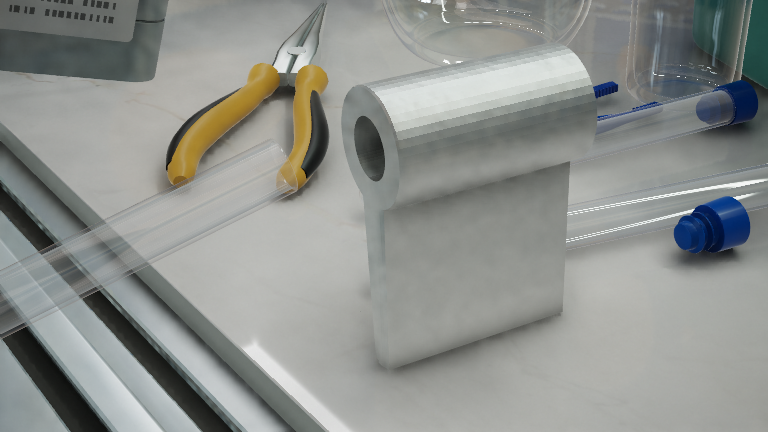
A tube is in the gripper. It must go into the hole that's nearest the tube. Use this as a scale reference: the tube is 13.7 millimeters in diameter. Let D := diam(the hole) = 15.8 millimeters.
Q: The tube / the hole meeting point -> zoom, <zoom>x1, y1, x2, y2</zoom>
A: <zoom>110, 20, 490, 400</zoom>
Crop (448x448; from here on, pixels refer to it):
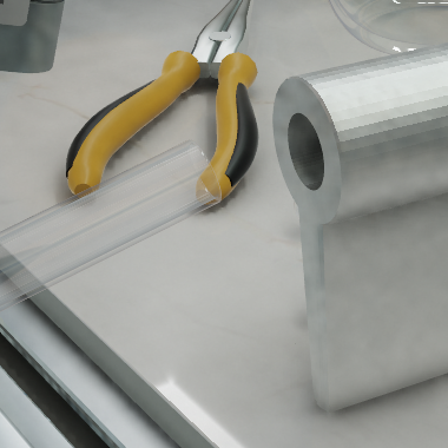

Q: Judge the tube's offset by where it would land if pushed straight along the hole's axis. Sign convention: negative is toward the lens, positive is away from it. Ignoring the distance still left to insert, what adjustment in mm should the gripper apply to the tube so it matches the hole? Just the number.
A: -5

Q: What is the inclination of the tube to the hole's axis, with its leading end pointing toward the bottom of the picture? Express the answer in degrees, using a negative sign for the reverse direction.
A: -12

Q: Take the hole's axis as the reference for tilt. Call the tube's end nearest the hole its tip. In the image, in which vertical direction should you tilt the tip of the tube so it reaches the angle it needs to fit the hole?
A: Down

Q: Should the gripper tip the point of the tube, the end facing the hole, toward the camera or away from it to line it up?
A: Away from it

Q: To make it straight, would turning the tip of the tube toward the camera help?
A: No

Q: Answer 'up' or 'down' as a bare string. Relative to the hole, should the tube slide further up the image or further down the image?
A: down

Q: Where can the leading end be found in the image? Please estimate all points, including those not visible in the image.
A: (204, 170)

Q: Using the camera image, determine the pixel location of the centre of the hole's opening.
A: (305, 151)

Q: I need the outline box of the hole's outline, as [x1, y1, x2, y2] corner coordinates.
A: [287, 112, 324, 190]

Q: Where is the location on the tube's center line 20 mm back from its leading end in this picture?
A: (114, 215)

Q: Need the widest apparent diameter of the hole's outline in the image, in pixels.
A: 79 px

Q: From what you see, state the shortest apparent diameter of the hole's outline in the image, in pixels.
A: 32 px

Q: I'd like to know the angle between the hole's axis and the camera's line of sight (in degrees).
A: 66 degrees

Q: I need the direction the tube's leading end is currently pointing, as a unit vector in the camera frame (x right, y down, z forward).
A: [0.85, -0.44, 0.30]

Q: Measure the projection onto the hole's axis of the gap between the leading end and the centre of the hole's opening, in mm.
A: 20 mm

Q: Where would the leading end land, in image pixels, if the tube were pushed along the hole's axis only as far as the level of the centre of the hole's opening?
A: (294, 148)
